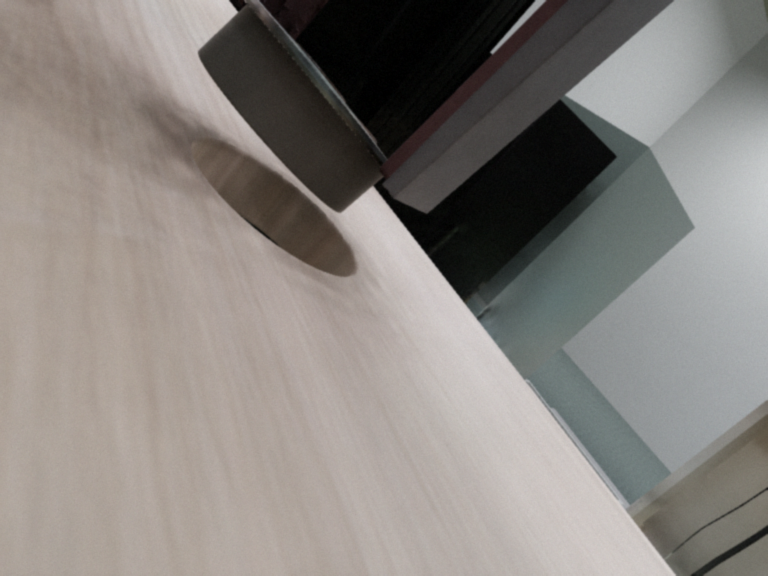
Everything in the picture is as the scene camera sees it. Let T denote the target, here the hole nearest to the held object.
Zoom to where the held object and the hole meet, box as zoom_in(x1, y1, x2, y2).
zoom_in(0, 0, 430, 430)
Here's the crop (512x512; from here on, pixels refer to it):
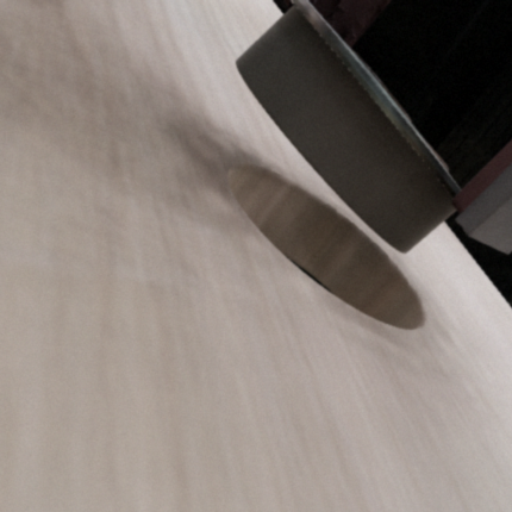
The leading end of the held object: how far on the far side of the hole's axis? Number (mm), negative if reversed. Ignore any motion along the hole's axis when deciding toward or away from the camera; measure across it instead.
-2
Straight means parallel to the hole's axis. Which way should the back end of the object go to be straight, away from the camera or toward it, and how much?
Toward the camera, 6 degrees.
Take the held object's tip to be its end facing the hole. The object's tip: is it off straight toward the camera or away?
Toward, by 6°.
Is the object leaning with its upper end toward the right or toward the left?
Its upper end is leaning toward the right.
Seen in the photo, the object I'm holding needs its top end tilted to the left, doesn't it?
Yes
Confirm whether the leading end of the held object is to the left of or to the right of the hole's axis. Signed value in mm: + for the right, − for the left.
-10
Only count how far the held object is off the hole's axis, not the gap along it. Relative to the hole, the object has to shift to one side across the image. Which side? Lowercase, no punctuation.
right
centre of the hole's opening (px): (335, 245)
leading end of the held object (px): (327, 162)
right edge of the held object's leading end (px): (406, 252)
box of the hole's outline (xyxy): [230, 165, 424, 328]
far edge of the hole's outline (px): (350, 220)
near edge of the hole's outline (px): (315, 280)
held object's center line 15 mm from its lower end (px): (390, 104)
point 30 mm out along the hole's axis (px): (438, 119)
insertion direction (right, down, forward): [-0.66, 0.70, 0.27]
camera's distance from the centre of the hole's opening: 12.4 cm
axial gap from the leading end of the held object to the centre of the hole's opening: 12 mm
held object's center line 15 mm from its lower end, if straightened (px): (380, 94)
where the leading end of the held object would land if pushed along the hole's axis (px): (288, 211)
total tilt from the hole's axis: 11°
